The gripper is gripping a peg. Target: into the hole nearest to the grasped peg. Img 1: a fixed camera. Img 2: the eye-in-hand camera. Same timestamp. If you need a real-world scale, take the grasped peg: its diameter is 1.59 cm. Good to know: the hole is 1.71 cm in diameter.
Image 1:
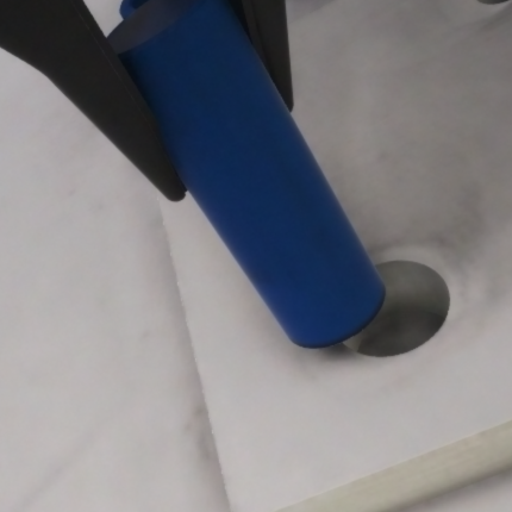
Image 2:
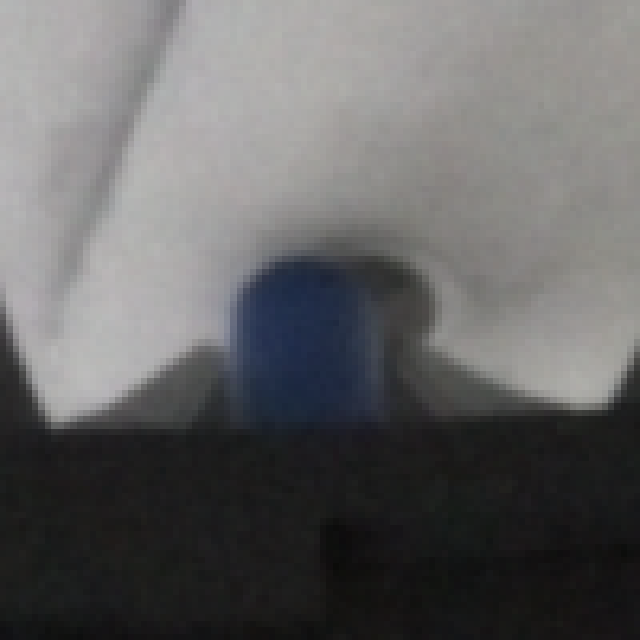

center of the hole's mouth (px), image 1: (388, 306)
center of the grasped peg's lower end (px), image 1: (335, 309)
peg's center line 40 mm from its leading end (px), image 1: (195, 82)
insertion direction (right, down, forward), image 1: [0.41, 0.56, 0.72]
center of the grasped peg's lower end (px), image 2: (303, 319)
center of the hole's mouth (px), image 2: (361, 315)
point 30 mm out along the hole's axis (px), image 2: (373, 490)
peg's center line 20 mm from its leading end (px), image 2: (305, 398)
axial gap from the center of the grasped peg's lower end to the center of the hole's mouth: 4.1 mm
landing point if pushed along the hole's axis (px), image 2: (302, 298)
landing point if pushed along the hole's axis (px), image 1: (342, 325)
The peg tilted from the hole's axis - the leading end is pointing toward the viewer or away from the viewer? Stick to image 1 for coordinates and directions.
toward
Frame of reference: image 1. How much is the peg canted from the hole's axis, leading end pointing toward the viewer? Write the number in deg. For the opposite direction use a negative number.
13
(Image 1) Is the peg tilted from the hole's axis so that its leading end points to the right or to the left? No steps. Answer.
right
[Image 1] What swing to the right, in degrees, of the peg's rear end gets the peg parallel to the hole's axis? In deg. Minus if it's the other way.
5
